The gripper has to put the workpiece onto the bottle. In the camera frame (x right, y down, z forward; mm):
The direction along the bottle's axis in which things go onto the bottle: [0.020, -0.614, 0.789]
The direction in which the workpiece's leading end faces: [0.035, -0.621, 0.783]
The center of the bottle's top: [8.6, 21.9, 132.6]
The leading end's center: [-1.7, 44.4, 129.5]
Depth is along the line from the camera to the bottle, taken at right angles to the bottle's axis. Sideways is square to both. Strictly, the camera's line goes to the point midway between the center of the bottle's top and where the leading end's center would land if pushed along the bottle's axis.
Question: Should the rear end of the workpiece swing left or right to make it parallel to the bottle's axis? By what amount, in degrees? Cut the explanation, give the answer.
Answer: right, 1 degree

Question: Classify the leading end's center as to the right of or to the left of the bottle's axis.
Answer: left

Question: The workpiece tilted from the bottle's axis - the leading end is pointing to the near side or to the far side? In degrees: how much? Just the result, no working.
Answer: 0 degrees

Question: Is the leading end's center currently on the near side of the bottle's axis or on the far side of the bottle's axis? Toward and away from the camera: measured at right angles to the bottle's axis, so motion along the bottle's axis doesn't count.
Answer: far side
